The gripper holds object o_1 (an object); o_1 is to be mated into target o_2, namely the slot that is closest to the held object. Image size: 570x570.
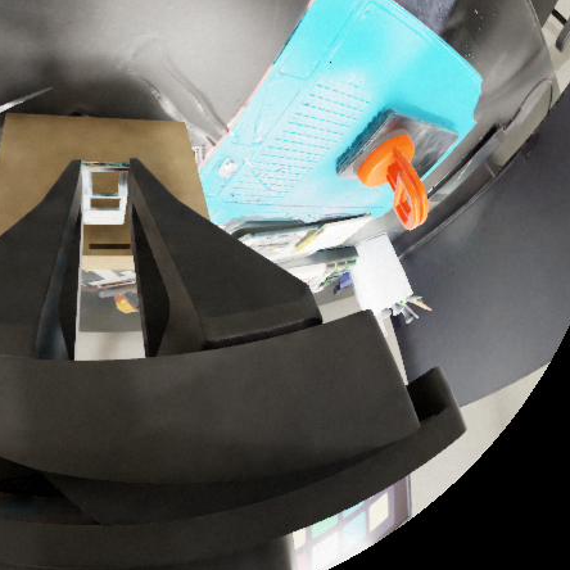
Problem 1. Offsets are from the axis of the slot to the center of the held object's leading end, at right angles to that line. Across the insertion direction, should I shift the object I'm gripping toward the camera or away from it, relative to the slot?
I should shift it toward the camera.
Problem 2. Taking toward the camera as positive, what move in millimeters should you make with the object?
3.5 mm
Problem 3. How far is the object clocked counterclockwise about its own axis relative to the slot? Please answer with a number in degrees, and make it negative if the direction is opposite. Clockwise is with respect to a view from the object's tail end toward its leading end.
-2
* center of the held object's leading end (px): (103, 223)
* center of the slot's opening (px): (110, 246)
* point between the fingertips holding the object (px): (104, 173)
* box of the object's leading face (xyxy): [83, 221, 122, 225]
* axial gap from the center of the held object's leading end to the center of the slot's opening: 11.8 mm
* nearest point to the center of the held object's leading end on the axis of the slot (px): (113, 234)
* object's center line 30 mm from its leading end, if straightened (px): (113, 180)
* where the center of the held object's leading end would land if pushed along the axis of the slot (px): (99, 236)
